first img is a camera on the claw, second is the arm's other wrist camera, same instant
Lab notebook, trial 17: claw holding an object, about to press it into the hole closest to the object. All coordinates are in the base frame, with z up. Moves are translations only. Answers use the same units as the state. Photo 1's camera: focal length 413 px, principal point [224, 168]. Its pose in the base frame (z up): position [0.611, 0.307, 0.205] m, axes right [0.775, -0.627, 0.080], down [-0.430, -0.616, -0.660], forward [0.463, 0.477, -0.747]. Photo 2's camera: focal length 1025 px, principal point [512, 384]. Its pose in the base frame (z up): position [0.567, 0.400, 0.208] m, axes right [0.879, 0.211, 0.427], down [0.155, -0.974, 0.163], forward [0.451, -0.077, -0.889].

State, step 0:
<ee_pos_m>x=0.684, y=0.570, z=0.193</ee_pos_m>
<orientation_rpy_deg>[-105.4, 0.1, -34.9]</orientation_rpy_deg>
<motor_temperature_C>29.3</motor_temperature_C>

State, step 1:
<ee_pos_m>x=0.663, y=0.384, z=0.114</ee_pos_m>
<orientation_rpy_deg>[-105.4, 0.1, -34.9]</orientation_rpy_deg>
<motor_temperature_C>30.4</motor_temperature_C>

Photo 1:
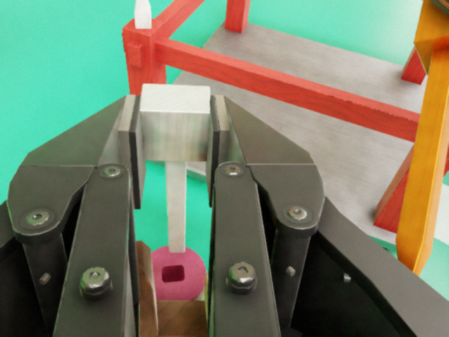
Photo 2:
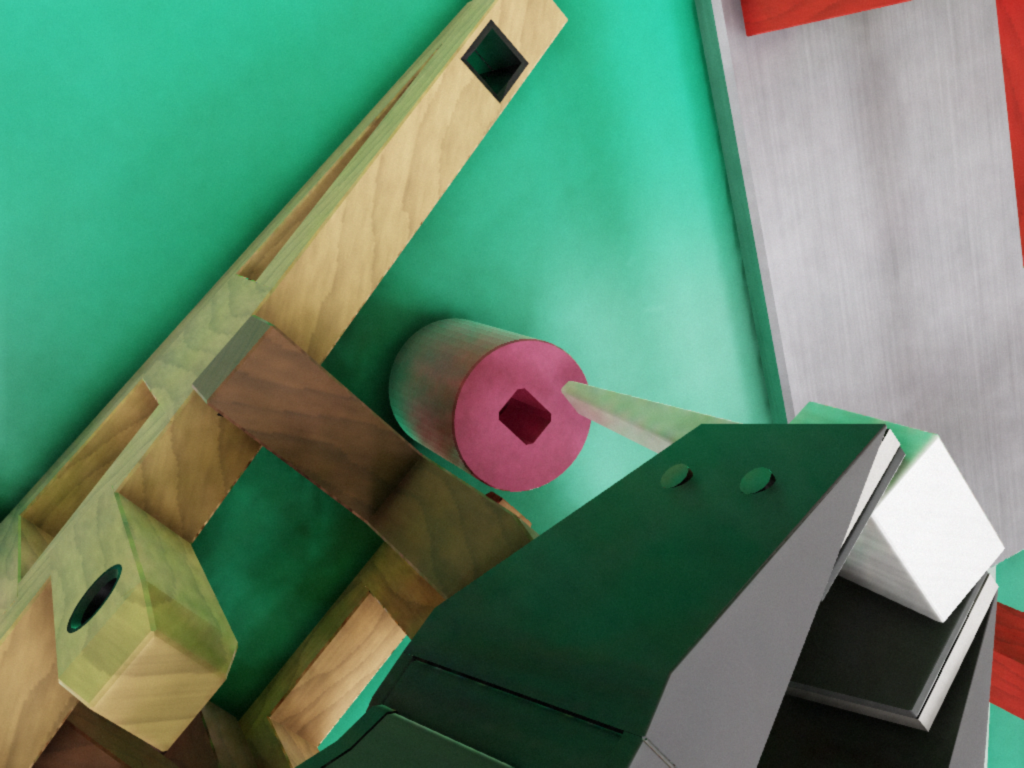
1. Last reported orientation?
[-105.4, 0.1, -34.9]
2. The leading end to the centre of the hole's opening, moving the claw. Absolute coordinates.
x=0.657, y=0.378, z=0.108
